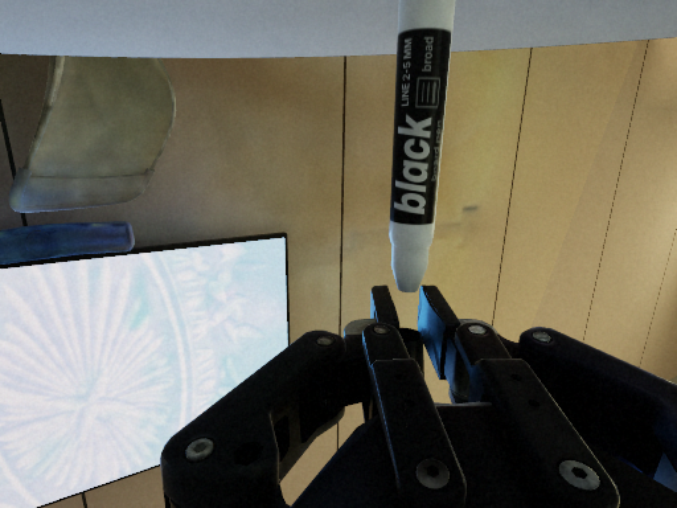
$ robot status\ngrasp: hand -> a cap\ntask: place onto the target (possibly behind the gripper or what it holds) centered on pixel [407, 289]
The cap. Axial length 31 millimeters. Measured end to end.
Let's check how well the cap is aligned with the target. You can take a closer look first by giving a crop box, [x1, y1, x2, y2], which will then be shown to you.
[330, 260, 470, 400]
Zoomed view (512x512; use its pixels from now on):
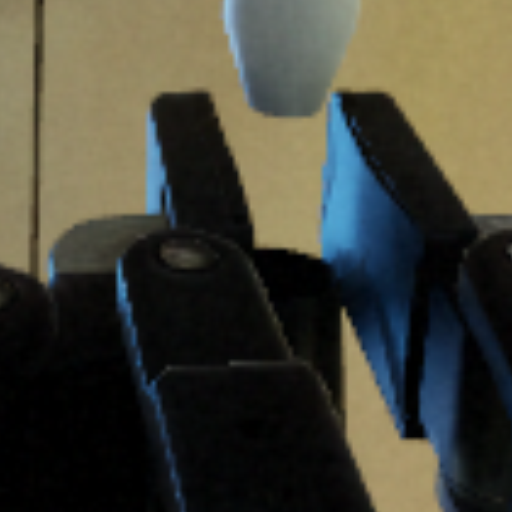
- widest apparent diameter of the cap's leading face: 140 px
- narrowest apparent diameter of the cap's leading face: 53 px
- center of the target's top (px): (284, 104)
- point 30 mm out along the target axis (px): (267, 345)
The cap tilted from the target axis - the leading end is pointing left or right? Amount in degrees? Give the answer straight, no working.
left, 1 degree
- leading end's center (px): (272, 271)
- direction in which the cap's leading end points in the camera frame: [0.02, -0.98, -0.19]
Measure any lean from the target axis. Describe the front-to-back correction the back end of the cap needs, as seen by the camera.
Leaning away from the camera
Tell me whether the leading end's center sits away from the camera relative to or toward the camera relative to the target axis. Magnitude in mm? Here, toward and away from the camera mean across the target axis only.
toward, 2.5 mm
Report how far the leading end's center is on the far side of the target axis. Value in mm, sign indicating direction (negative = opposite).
-2.5
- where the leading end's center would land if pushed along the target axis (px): (283, 113)
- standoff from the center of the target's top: 19.1 mm
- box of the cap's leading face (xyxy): [203, 245, 342, 299]
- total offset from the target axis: 2.5 mm
